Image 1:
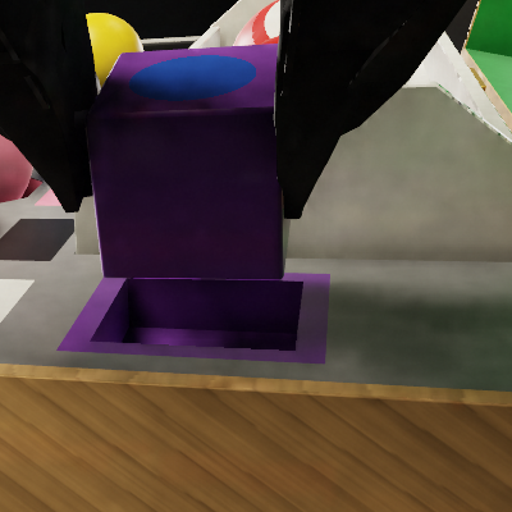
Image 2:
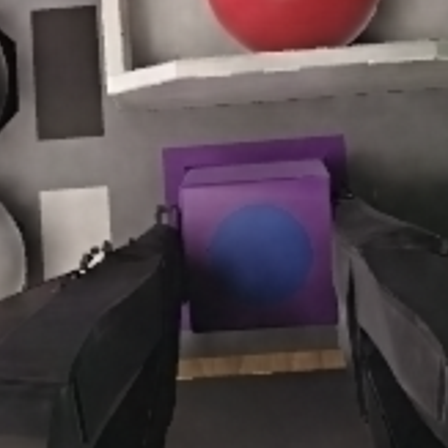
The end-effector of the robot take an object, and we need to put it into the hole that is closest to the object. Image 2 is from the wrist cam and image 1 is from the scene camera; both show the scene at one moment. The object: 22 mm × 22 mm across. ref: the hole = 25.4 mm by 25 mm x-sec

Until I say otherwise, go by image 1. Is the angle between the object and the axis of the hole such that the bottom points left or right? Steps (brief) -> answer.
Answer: Bottom at (201, 238)
20 mm back along its center line: (192, 92)
If it were straight, that would be at (199, 84)
The difference has a component of 6.7 px left
At about 8.36 px/mm, that's 6.7 / 8.36 = 0.8 mm
Its top leans asin(0.8 / 20) = 2° that way, so its bottom points right
=> Right

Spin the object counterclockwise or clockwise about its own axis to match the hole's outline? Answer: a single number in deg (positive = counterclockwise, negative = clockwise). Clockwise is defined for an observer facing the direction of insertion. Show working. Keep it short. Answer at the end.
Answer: Across its bottom, its midline runs from (118, 238) to (289, 238)
Matched to the hole, that would run from (118, 237) to (288, 239)
So it's rolled about 1° counterclockwise
=> -1

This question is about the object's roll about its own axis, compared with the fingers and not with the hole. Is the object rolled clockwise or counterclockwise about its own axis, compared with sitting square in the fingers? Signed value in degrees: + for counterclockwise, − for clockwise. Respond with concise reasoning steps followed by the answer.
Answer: Across its bottom, its midline runs from (118, 238) to (289, 238)
Square in the fingers, that would run from (118, 237) to (288, 239)
So it's rolled about 1° counterclockwise
=> +1

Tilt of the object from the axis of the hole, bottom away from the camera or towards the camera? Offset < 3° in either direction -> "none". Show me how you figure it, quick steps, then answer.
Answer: If it were straight, the object would be seen about 73° from end-on
It's seen about 62° from end-on
Its top leans 73 - 62 = 11° towards the camera, so its bottom points away from the camera
=> Away

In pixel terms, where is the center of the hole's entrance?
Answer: (201, 309)

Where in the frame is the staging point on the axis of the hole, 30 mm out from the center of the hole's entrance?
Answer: (198, 83)

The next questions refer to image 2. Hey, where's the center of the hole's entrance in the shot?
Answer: (259, 232)

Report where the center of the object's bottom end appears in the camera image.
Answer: (259, 229)

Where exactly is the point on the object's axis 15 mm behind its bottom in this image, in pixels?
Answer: (260, 246)

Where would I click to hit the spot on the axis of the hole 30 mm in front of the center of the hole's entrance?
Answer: (259, 226)

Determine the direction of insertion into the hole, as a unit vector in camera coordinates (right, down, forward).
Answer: [0.06, 0.14, 0.99]

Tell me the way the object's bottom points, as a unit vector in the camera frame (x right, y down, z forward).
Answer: [0.06, -0.07, 1.00]

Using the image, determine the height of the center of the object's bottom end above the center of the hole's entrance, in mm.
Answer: 9.9

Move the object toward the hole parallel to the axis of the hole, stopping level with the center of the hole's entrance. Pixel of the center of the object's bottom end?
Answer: (259, 231)

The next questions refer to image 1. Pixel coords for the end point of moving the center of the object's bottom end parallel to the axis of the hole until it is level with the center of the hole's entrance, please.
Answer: (202, 309)
